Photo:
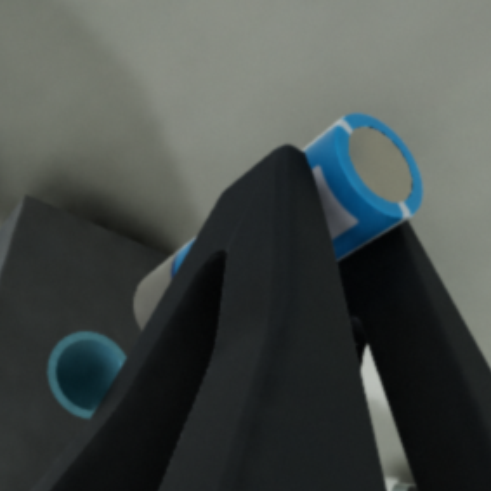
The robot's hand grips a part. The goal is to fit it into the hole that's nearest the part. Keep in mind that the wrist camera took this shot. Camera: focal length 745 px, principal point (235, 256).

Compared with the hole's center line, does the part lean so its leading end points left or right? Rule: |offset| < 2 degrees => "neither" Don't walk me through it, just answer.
neither
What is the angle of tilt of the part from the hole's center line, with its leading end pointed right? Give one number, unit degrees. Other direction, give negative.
0
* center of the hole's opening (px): (91, 374)
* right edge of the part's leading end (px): (202, 324)
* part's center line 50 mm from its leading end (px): (381, 163)
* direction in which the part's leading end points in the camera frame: [-0.56, 0.41, 0.72]
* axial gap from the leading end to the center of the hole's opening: 34.5 mm
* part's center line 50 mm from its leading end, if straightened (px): (378, 161)
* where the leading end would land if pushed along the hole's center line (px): (81, 377)
